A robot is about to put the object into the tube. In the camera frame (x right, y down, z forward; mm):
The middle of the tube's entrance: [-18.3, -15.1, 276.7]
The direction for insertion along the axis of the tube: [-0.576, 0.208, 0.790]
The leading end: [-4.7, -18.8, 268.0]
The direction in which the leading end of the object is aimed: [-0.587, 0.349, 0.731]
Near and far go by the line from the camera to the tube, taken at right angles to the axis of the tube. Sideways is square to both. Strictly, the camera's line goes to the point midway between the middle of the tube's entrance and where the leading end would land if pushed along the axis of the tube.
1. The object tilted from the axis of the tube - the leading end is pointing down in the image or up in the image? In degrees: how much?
7° down
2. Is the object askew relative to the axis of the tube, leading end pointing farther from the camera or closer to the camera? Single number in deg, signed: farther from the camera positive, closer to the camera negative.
-6
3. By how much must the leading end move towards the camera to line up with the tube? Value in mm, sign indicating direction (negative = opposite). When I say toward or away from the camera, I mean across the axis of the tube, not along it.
5.6
